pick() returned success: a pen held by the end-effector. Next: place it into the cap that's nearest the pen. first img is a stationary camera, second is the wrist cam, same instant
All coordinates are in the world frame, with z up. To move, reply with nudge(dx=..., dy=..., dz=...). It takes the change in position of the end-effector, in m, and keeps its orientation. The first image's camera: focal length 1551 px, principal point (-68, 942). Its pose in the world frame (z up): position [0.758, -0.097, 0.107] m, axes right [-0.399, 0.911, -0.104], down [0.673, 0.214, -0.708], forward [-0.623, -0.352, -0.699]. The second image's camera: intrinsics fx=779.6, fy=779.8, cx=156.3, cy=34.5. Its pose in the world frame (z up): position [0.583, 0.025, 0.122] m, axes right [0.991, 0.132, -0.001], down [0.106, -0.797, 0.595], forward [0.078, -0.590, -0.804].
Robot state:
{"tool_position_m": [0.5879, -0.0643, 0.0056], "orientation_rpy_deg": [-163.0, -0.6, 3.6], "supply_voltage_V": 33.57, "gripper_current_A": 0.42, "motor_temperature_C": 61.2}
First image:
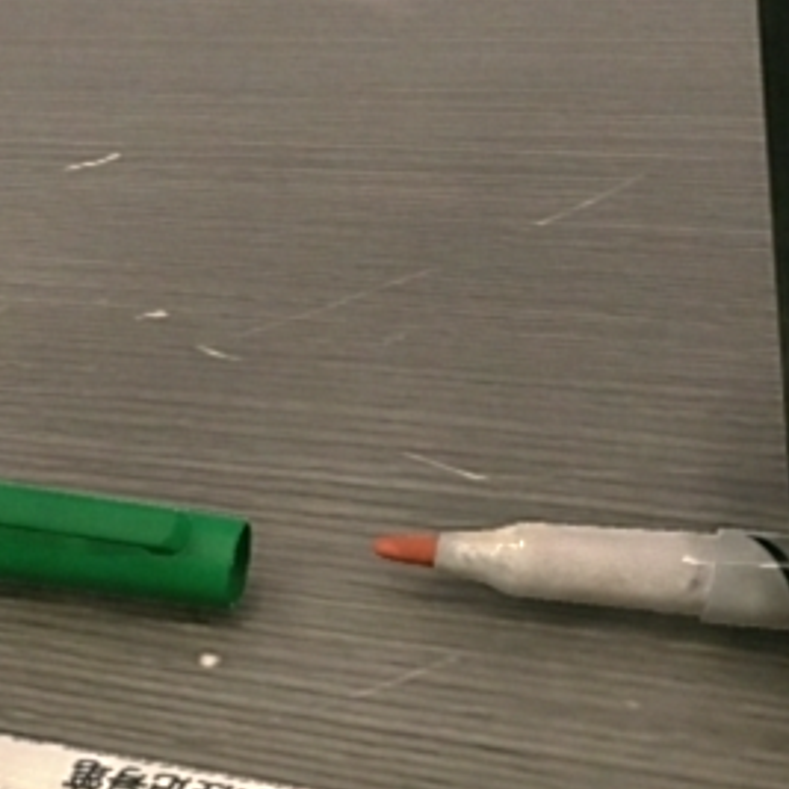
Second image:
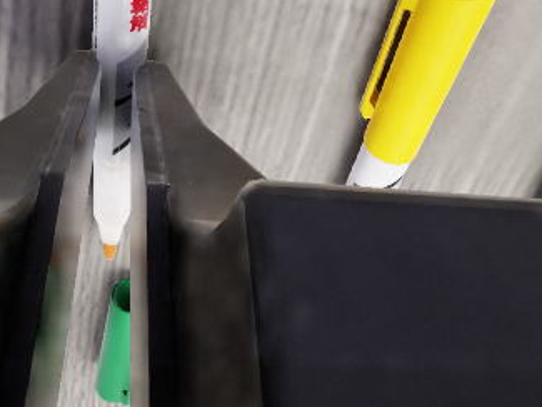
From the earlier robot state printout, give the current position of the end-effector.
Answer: [0.5879, -0.0643, 0.0056]

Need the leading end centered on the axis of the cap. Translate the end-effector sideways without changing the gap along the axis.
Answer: nudge(dx=0.0073, dy=0.0000, dz=-0.0003)
